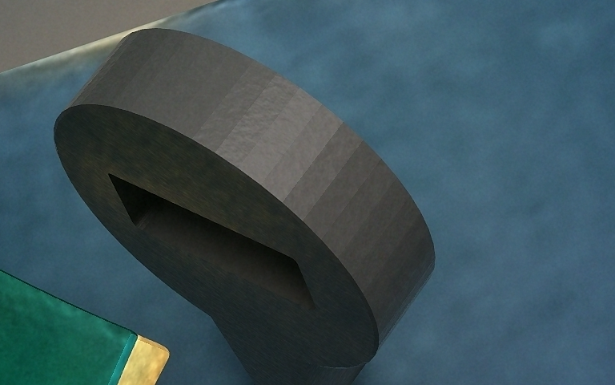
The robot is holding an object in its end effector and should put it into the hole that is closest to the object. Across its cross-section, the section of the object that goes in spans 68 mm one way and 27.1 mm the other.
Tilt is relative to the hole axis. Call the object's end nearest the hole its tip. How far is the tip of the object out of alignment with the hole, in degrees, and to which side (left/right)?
11.4 degrees, left
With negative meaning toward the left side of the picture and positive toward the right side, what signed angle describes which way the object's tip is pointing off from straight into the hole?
-11.4°
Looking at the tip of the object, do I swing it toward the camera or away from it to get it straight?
Away
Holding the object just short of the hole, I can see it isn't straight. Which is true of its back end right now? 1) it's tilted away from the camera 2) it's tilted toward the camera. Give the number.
1
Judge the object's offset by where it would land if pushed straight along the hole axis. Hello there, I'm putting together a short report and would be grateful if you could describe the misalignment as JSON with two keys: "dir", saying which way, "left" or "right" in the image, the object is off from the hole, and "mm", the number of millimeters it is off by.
{"dir": "left", "mm": 23.6}
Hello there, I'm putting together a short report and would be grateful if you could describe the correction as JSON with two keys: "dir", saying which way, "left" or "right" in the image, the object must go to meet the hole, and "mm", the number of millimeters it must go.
{"dir": "right", "mm": 23.6}
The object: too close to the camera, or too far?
Too far
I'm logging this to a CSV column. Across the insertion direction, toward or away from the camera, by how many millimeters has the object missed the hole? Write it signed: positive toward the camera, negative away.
-26.3
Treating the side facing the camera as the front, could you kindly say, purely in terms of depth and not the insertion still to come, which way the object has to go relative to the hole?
Toward the front
